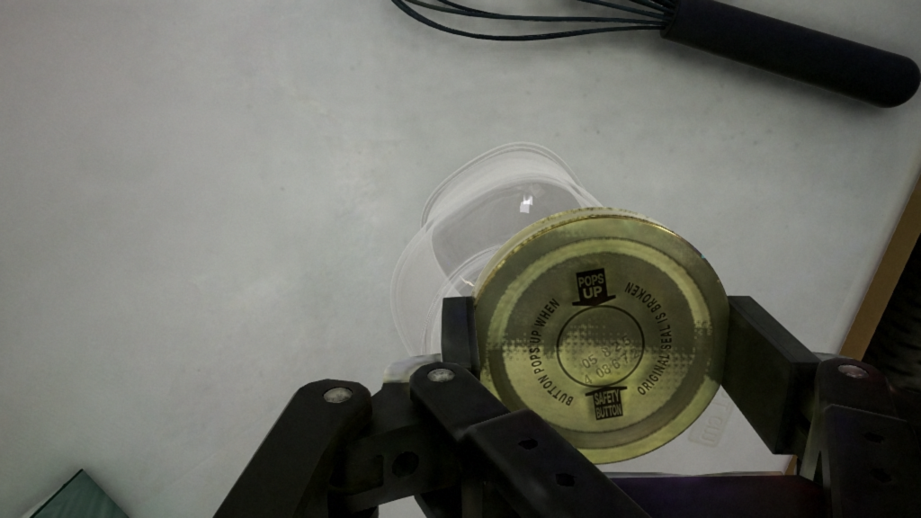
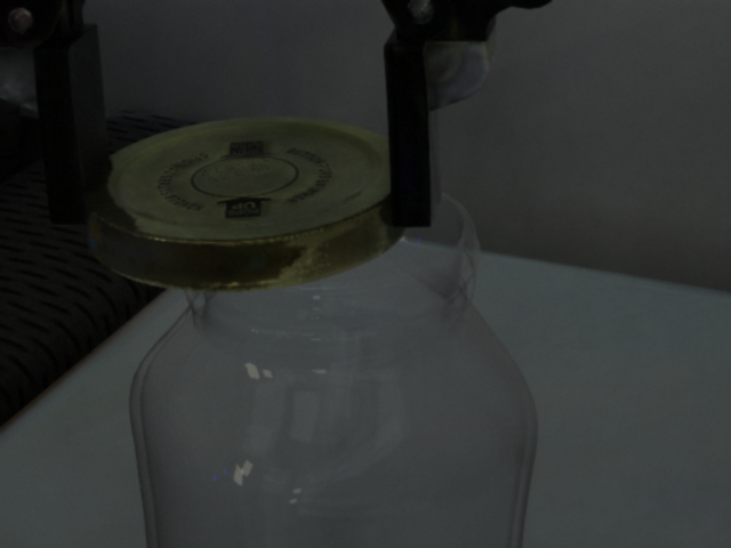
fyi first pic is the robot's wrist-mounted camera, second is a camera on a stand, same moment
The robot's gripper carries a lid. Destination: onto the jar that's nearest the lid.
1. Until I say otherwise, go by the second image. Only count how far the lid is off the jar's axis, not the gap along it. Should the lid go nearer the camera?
No

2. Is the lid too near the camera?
Yes

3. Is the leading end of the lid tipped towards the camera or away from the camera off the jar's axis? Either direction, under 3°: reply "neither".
neither

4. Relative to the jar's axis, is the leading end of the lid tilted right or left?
right
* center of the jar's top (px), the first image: (533, 360)
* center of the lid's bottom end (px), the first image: (590, 331)
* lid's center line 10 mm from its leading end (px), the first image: (599, 346)
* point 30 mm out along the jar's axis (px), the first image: (542, 415)
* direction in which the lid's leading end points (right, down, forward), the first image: [-0.02, -0.26, 0.97]
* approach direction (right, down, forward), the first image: [0.04, -0.26, 0.97]
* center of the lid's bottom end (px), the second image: (250, 223)
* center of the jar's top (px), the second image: (327, 223)
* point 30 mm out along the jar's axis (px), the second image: (326, 86)
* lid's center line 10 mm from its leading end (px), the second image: (246, 177)
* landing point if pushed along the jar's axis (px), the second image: (250, 239)
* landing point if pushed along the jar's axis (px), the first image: (588, 326)

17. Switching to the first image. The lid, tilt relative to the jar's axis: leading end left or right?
left
